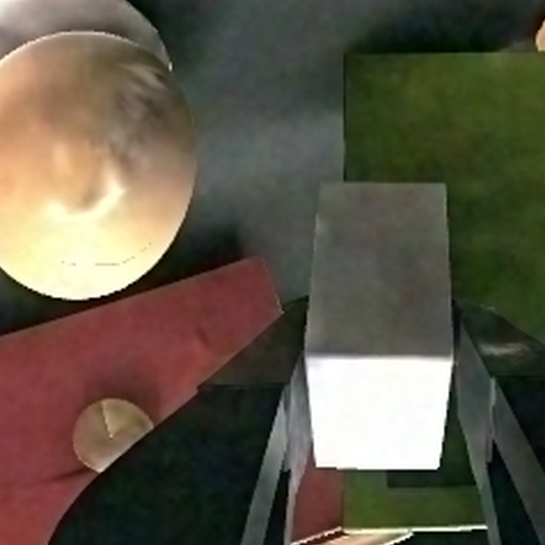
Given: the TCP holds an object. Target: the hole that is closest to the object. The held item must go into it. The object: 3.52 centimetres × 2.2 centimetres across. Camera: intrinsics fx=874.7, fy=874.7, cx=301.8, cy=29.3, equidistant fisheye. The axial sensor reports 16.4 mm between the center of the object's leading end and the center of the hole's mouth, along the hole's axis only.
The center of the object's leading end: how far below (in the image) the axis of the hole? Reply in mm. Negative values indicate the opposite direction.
0.2
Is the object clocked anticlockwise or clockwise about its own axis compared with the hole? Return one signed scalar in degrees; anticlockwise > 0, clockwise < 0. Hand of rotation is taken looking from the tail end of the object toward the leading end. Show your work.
Across its leading end, its midline runs from [322, 385] to [437, 386]
Matched to the hole, that would run from [322, 386] to [437, 384]
So it's rolled about 2° clockwise
So: -2
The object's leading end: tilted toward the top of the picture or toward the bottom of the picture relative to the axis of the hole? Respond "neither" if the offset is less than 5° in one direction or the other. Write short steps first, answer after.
Leading end at [379, 386]
30 mm back along its center line: [381, 286]
If it were straight, that would be at [384, 352]
The difference has a component of 68.7 px toward the top of the picture
At about 6.25 px/mm, that's 68.7 / 6.25 = 11.0 mm
Its tail end leans asin(11.0 / 30) = 22° that way, so its leading end points toward the bottom of the picture
So: Down
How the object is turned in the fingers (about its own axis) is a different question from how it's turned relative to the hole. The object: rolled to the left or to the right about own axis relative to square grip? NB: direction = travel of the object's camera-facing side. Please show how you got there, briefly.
Across its leading end, its midline runs from [322, 385] to [437, 386]
Square in the fingers, that would run from [322, 386] to [437, 384]
So it's rolled about 2° to the left
So: Left
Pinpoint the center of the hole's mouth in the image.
[443, 396]
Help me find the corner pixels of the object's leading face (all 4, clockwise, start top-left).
[328, 309], [435, 310], [438, 471], [315, 469]
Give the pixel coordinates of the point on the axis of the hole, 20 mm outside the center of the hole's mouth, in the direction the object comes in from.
[453, 378]
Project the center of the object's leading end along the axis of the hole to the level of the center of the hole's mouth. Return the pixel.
[377, 400]
